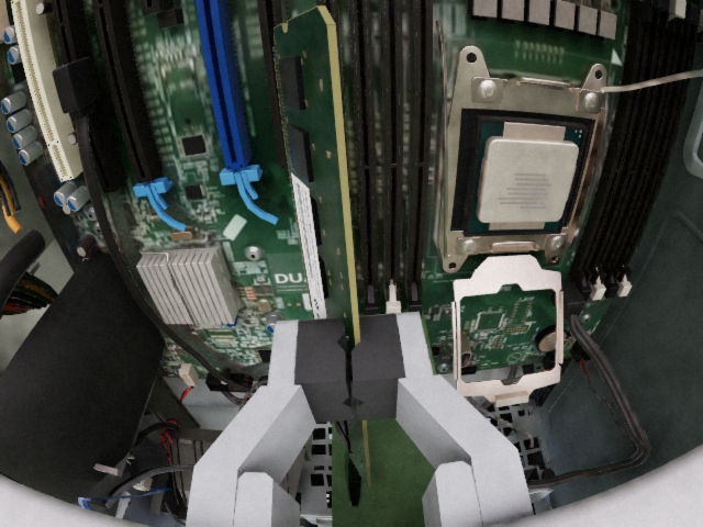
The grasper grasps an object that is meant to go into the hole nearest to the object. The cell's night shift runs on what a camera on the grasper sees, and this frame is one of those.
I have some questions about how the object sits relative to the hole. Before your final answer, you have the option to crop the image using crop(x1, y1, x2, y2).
crop(180, 177, 530, 527)
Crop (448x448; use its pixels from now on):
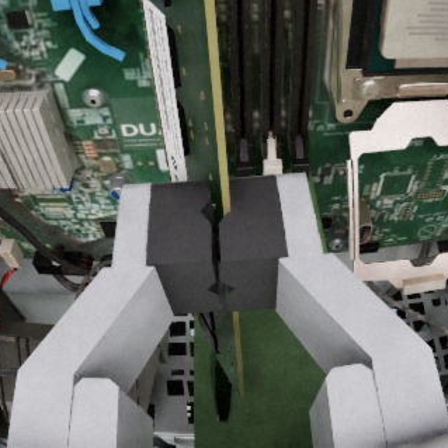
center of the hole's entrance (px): [221, 367]
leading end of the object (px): [219, 358]
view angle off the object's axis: 27°
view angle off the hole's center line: 19°
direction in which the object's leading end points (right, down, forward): [0.07, 0.84, 0.54]
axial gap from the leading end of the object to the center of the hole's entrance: 8.2 mm
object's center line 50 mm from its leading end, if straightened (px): [206, 275]
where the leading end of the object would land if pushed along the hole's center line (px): [220, 367]
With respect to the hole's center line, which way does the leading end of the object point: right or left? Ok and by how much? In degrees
0°
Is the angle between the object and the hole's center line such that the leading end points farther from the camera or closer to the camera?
closer
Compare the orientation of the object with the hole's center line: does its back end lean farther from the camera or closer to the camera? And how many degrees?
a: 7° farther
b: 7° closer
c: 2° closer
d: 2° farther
a
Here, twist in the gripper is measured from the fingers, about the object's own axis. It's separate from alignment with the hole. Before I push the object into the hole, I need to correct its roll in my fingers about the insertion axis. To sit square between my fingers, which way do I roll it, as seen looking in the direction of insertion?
Clockwise
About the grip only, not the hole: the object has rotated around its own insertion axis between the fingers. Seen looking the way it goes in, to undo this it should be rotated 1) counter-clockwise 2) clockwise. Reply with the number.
2
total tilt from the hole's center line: 7°
